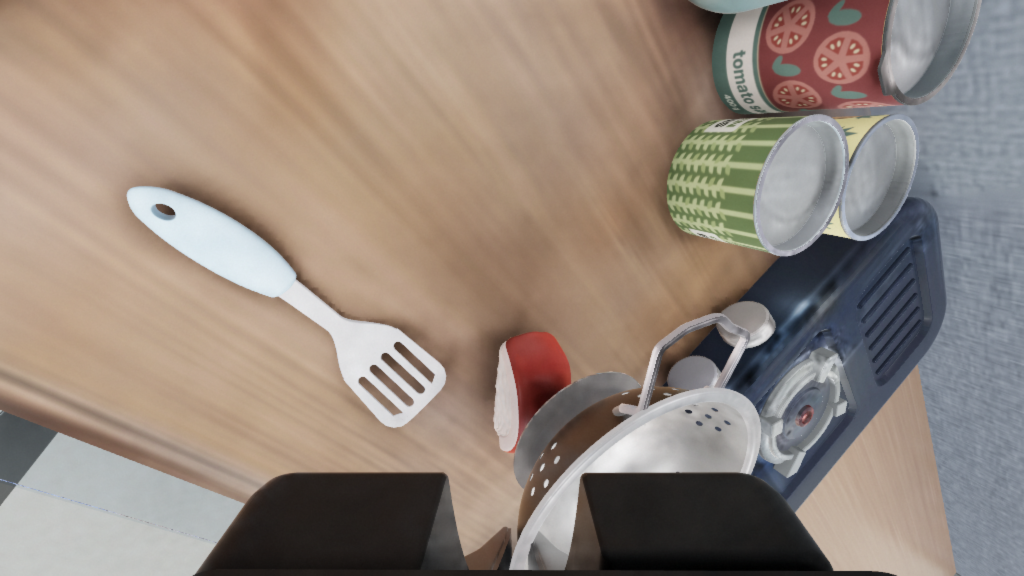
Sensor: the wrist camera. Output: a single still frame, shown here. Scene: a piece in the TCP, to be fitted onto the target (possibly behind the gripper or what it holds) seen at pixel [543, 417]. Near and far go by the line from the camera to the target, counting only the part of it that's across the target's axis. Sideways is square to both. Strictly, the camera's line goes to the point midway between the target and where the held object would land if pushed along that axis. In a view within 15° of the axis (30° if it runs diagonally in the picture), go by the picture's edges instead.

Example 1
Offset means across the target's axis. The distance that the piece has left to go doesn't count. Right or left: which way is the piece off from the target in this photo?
It's off to the right.
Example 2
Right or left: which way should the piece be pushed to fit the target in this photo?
It should be pushed to the left.
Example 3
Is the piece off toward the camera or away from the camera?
toward the camera
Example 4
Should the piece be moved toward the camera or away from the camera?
away from the camera
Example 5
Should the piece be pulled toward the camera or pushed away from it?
pushed
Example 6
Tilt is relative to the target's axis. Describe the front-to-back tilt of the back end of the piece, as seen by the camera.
Leaning away from the camera
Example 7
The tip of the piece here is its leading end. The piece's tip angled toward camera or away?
toward
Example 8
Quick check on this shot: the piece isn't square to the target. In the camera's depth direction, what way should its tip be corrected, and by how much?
Away from the camera, 6°
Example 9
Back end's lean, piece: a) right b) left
b
